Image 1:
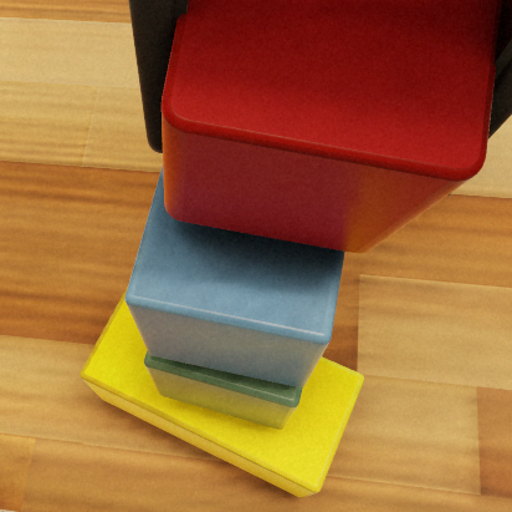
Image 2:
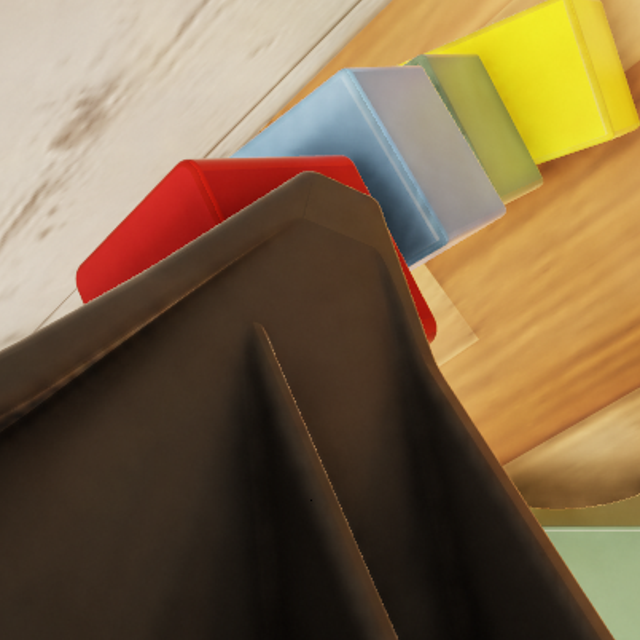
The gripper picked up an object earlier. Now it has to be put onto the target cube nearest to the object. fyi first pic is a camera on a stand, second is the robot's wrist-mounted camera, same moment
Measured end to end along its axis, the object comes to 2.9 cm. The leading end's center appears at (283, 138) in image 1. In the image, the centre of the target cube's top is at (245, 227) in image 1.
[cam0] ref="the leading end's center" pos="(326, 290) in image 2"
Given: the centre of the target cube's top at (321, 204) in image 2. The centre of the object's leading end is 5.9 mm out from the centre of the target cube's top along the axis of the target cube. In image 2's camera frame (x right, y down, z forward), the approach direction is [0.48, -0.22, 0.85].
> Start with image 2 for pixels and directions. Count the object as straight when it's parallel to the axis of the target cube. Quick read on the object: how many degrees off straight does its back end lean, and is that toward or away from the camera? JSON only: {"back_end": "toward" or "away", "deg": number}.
{"back_end": "away", "deg": 9}

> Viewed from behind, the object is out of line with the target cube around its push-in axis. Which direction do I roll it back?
Clockwise

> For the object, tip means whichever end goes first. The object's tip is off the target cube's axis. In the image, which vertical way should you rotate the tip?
Up

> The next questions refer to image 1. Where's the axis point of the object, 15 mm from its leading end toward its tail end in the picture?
(308, 83)

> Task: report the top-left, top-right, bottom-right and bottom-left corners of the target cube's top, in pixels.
(170, 128), (361, 157), (332, 343), (121, 301)

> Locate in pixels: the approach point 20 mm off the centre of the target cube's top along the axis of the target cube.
(250, 144)

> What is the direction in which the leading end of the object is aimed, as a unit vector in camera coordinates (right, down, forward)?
[-0.02, 0.15, 0.99]

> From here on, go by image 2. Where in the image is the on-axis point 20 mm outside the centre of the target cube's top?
(247, 227)

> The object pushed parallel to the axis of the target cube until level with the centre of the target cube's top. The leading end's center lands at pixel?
(345, 281)

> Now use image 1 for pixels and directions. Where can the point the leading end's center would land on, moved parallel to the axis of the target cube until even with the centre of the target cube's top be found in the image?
(280, 162)
